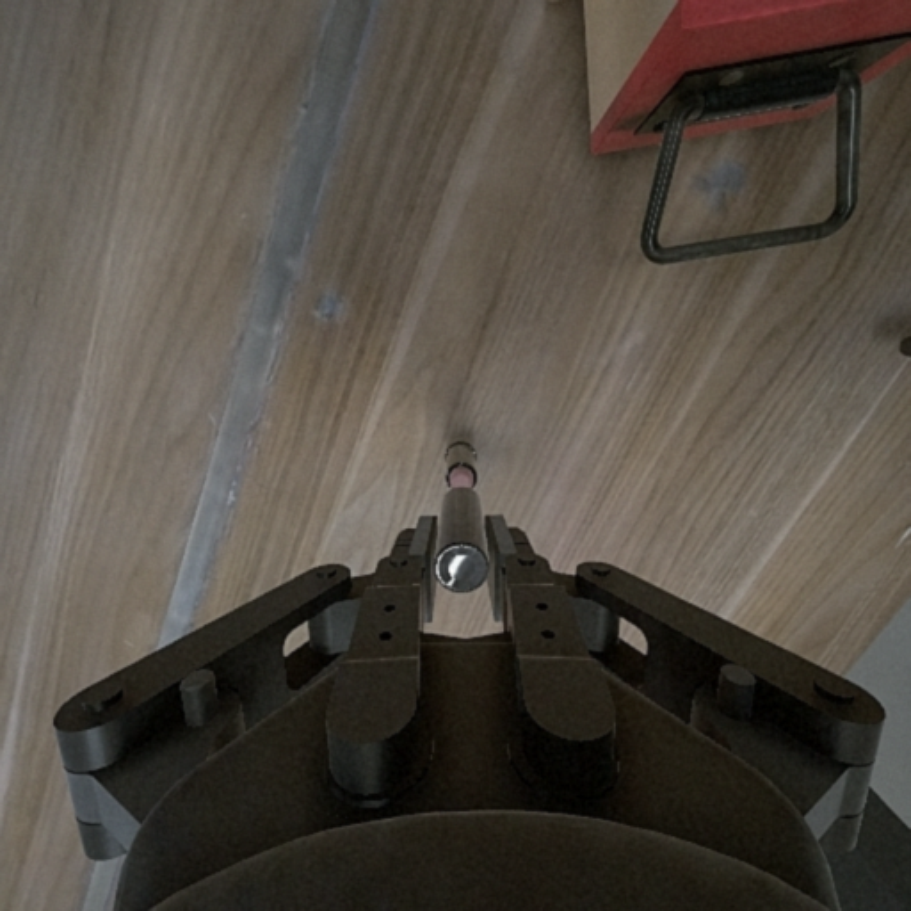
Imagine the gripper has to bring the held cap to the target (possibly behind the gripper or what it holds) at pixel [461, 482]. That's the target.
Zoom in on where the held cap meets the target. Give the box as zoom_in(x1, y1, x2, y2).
zoom_in(360, 400, 540, 580)
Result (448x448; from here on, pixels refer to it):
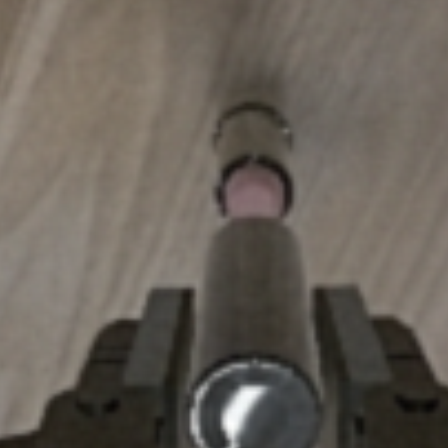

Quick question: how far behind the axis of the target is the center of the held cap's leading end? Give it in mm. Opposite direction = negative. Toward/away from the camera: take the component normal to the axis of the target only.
7

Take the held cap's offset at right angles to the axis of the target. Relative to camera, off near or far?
Far

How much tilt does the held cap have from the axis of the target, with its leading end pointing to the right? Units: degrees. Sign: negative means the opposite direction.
1
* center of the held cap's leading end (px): (255, 263)
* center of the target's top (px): (254, 204)
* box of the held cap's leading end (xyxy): [204, 215, 306, 311]
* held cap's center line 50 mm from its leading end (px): (255, 396)

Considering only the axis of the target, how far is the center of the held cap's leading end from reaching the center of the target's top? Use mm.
Unclear at this size: probably 6 to 27 mm. A closer look would settle it.
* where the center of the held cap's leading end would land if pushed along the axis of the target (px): (254, 239)
